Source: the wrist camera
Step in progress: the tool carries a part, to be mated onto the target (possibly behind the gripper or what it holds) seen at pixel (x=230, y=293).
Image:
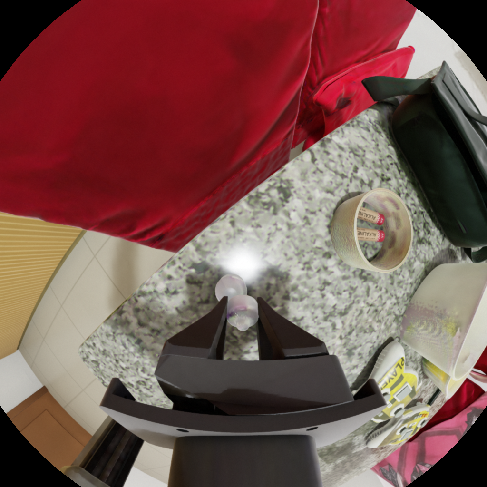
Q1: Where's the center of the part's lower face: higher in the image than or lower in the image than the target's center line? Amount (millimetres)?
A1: Lower, 1.1 mm
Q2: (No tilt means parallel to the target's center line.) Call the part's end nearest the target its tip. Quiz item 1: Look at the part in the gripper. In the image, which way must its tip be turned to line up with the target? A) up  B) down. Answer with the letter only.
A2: B
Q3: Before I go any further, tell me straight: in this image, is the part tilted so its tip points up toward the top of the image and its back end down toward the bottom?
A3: Yes
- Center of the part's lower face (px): (242, 305)
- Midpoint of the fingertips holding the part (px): (242, 303)
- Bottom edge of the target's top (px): (230, 303)
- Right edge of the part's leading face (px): (257, 305)
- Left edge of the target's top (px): (220, 293)
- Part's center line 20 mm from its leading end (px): (242, 326)
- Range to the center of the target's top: 17.9 cm
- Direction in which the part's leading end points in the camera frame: [-0.02, -0.46, 0.89]
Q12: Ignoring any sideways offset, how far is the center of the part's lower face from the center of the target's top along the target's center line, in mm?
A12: Hard to tell from nearly end-on: probably 20 to 39 mm. A look from the side would help.
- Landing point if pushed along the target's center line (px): (241, 295)
